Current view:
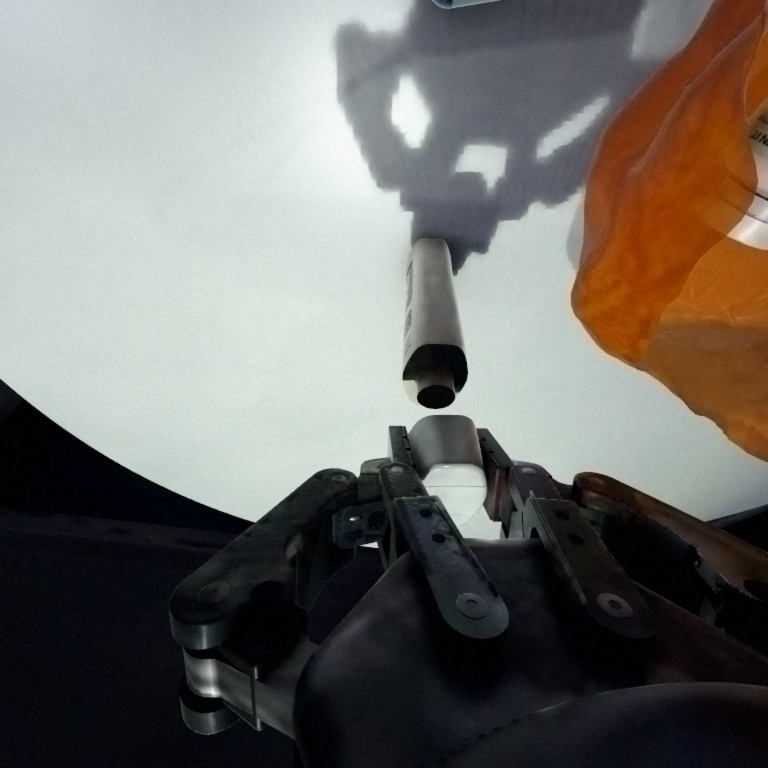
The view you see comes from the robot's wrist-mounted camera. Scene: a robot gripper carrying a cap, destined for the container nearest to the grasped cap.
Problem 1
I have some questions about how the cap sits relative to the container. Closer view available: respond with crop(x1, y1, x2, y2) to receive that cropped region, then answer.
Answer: crop(320, 340, 550, 570)
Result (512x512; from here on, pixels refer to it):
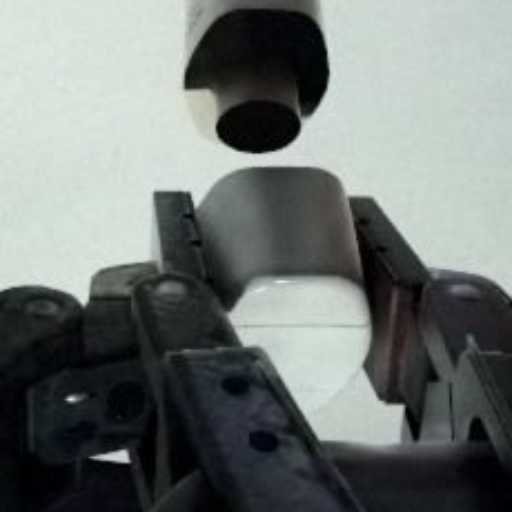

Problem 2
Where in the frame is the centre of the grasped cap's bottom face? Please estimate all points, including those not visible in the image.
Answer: (265,247)

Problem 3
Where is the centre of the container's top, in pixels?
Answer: (258,128)

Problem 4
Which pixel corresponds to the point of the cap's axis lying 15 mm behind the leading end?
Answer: (276,317)

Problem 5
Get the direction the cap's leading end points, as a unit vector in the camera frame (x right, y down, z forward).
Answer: [-0.03, -0.69, 0.72]

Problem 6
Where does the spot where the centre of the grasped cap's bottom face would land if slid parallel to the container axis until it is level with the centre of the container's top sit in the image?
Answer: (257,120)

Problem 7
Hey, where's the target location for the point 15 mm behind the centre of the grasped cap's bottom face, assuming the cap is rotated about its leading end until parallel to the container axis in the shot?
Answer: (270,321)

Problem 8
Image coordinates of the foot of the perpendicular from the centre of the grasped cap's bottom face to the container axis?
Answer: (266,254)

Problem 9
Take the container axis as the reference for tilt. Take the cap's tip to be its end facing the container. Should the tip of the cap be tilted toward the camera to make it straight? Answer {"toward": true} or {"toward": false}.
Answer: {"toward": true}

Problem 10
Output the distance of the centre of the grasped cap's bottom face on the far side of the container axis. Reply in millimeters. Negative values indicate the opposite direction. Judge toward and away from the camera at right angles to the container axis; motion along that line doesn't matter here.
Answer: -2.6

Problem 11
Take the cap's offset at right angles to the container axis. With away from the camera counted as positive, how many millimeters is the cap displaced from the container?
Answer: -2.6 mm

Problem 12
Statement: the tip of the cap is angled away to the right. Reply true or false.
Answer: false
